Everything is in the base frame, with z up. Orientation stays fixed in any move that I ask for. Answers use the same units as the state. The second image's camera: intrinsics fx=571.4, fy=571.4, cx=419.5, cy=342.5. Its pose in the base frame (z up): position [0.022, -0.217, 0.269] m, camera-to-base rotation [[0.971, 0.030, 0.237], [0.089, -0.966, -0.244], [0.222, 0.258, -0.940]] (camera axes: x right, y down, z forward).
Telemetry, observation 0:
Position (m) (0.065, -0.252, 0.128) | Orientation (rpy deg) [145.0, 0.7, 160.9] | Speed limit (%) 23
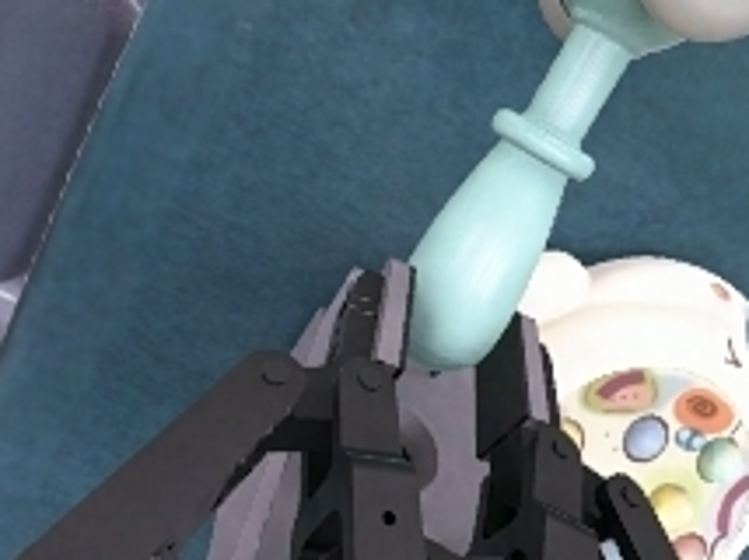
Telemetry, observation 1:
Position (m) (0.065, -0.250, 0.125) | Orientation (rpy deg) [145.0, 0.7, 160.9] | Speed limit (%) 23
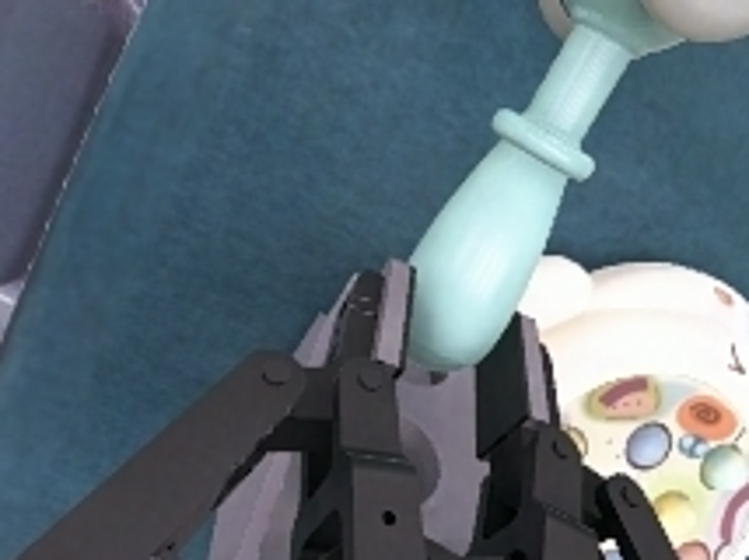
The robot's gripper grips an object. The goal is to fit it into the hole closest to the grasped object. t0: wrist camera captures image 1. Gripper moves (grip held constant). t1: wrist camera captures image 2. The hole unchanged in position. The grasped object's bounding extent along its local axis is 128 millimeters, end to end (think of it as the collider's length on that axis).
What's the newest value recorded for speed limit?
23%
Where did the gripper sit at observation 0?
(0.065, -0.252, 0.128)
